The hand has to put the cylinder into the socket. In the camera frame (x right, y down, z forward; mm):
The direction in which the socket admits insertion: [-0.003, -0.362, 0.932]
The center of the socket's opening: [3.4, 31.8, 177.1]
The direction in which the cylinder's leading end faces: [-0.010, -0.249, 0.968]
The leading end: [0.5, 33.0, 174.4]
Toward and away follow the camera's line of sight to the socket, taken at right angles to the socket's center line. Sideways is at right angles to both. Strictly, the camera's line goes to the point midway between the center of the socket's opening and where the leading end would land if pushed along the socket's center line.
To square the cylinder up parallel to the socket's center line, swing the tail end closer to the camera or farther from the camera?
Farther

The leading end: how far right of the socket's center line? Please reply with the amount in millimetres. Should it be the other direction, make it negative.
-3

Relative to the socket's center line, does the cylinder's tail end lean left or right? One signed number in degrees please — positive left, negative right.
-1
